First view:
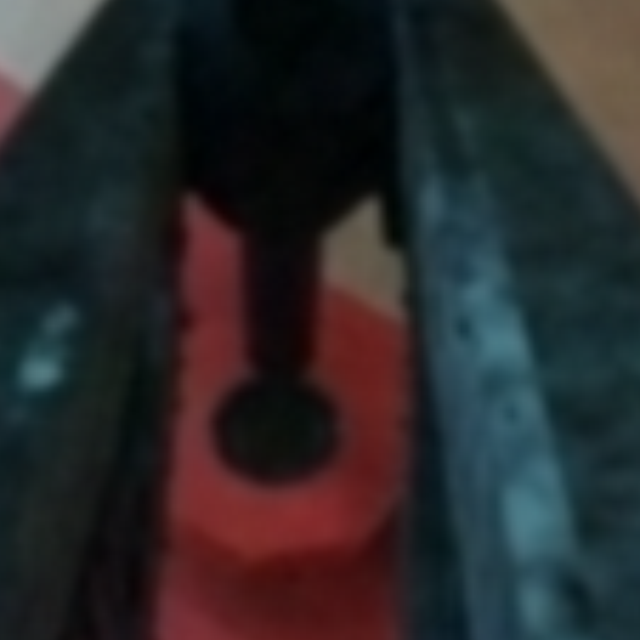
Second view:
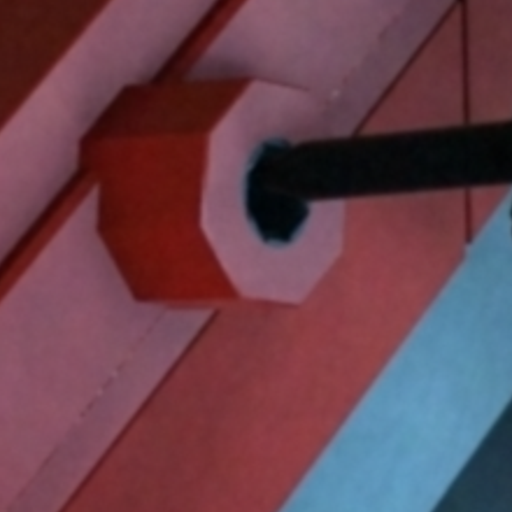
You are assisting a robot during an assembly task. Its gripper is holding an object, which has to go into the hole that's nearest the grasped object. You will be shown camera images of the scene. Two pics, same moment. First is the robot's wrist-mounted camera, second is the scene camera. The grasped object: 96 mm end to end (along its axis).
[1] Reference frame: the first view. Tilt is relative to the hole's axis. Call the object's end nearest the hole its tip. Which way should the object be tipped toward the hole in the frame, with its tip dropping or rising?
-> rising

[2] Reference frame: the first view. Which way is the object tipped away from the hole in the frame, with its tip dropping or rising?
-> dropping

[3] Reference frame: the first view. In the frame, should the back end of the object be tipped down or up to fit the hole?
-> down

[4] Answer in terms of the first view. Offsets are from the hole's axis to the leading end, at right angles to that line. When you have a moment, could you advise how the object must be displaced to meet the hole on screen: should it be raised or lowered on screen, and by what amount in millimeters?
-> Lowered, 4.4 mm

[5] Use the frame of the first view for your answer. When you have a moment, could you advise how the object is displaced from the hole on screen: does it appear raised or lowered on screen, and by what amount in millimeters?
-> Raised, 4.4 mm
